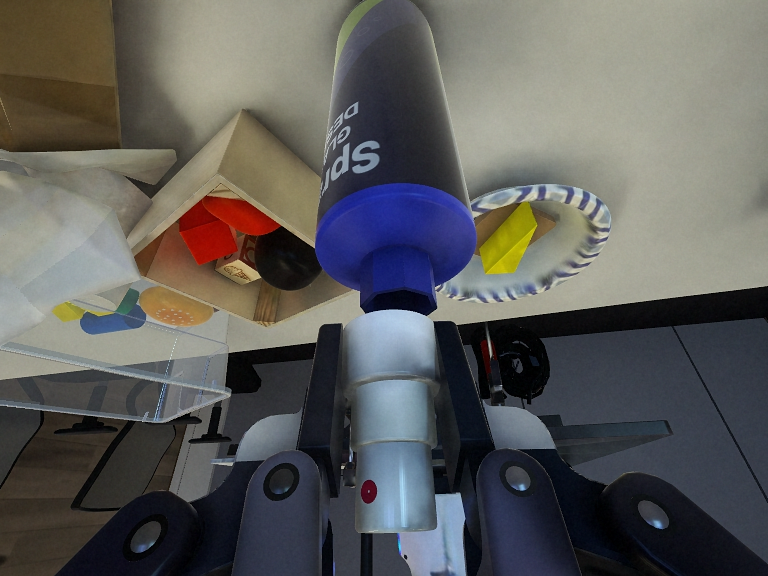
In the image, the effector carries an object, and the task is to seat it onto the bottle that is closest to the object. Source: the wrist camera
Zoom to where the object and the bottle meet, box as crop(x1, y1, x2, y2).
crop(200, 216, 560, 576)
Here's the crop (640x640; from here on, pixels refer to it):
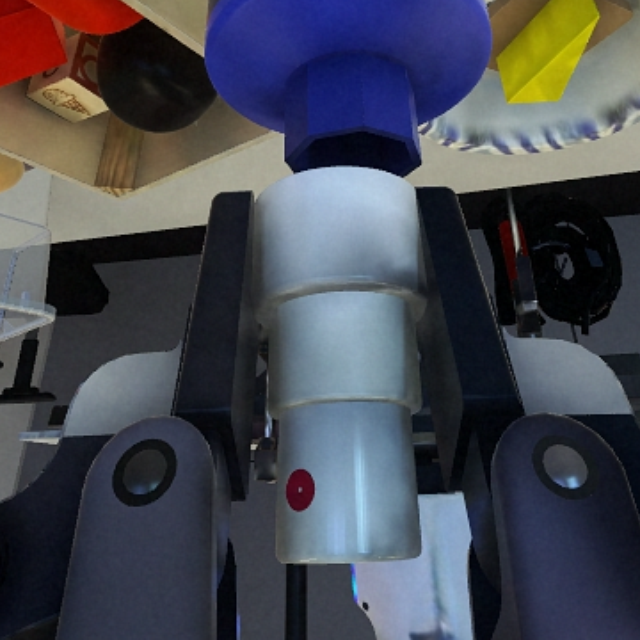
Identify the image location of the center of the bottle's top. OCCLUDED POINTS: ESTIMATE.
[354, 163]
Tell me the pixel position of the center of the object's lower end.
[337, 207]
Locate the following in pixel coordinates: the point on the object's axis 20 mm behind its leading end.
[343, 330]
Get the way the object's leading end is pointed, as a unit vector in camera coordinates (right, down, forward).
[-0.03, -0.82, 0.57]
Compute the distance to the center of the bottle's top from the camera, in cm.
9.4 cm
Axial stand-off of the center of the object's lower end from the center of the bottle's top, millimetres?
5 mm
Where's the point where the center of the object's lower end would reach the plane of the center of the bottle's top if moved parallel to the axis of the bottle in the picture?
[336, 180]
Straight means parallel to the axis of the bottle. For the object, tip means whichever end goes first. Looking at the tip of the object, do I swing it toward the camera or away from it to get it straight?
Toward
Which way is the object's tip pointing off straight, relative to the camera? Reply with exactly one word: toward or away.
away
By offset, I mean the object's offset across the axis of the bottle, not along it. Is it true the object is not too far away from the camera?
No
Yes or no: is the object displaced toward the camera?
No
